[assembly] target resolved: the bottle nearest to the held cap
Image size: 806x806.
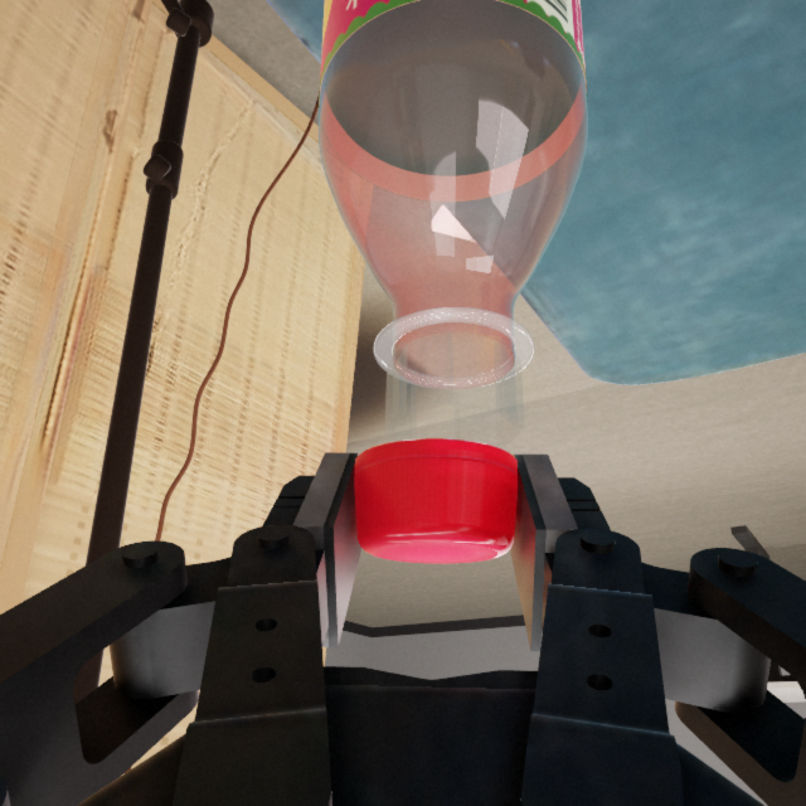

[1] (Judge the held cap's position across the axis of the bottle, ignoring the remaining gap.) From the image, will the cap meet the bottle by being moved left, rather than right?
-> No

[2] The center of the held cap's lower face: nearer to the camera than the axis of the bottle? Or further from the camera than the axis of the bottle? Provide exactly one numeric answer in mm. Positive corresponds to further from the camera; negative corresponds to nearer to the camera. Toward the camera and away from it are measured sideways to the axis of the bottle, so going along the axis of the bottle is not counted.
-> 6.9

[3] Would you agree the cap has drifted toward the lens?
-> No

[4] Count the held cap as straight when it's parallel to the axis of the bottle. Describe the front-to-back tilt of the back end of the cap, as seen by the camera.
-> Leaning away from the camera
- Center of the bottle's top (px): (454, 431)
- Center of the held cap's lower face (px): (435, 462)
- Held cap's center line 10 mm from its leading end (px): (435, 512)
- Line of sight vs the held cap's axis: 74.0 deg
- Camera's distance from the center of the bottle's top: 14.8 cm
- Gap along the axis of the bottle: 3.7 mm
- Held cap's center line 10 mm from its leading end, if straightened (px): (435, 511)
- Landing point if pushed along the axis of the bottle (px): (435, 444)
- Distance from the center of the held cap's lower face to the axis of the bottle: 7.8 mm
